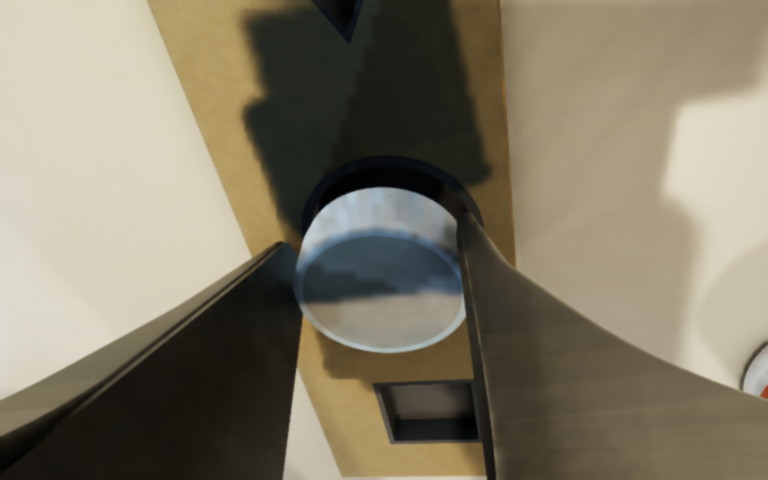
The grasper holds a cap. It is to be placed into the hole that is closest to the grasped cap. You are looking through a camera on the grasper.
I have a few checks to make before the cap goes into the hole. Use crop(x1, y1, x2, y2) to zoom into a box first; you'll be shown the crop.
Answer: crop(250, 60, 600, 410)
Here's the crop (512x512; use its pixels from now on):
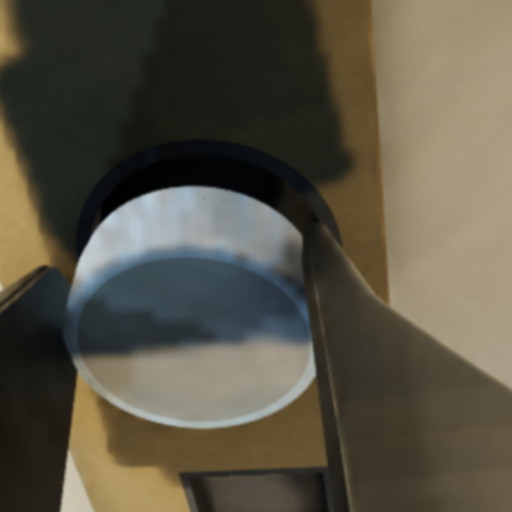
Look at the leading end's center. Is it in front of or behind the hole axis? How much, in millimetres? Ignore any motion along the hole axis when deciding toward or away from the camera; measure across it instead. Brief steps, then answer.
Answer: Leading end at (199, 283), hole at (207, 259)
Gap along the axis ≈ 10.5 mm
Pushed straight in, it lands at (205, 246)
Its miss has a component of 12.3 px toward the viewer
Scale that way ≈ 4.67 px/mm
Offset = 12.3 / 4.67 = 2.6 mm
Final answer: In front, 2.6 mm
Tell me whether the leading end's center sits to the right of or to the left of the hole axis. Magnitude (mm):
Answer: Left, 0.7 mm
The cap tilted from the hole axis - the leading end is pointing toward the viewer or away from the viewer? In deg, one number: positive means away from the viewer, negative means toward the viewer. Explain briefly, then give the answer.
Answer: If it were straight, the cap would be seen about 38° from end-on
It's seen about 42° from end-on
Its rear end leans 42 - 38 = 4° away from the viewer, so its leading end points toward the viewer
Final answer: -4
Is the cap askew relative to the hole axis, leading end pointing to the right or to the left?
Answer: Left
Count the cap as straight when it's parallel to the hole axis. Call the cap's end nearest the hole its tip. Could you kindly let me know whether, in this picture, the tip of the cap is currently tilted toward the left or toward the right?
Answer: The tip is tilted toward the left.
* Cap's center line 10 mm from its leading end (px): (194, 326)
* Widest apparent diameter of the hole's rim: 237 px
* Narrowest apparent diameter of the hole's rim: 192 px
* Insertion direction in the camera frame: [0.10, -0.58, 0.80]
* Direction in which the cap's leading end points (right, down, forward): [0.07, -0.64, 0.76]
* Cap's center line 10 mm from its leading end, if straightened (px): (192, 323)
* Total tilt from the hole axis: 5°
